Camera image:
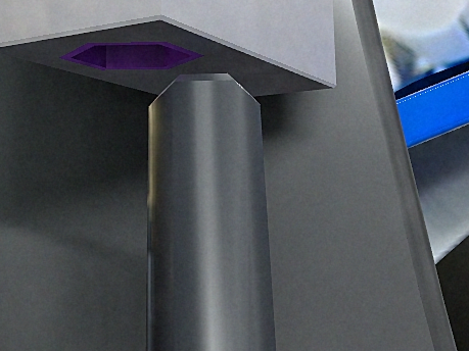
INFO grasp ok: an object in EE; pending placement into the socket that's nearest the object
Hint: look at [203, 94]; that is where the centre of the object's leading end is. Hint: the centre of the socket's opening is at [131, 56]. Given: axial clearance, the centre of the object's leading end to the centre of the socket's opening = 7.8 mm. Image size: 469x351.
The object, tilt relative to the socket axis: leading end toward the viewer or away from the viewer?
away
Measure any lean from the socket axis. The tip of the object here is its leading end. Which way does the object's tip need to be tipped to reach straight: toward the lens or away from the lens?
Toward the lens, by 20.9°.
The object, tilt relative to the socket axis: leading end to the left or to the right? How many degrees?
0.3° right
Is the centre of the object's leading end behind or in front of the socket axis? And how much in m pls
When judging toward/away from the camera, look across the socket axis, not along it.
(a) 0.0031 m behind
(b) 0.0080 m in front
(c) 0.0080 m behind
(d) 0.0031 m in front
b
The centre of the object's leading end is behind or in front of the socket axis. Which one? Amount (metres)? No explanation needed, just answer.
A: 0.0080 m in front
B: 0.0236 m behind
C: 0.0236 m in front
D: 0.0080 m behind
A
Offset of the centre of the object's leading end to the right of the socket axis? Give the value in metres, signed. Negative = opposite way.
0.0116
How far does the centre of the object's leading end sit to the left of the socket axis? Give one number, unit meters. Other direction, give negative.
-0.0116
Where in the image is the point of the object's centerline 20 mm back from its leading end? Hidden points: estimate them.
[207, 215]
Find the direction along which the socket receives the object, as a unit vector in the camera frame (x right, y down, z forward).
[0.00, -0.98, 0.19]
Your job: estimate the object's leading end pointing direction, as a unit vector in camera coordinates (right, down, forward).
[0.01, -0.85, 0.53]
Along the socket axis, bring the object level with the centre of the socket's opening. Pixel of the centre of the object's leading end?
[203, 45]
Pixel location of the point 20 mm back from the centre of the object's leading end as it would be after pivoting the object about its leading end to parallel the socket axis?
[205, 226]
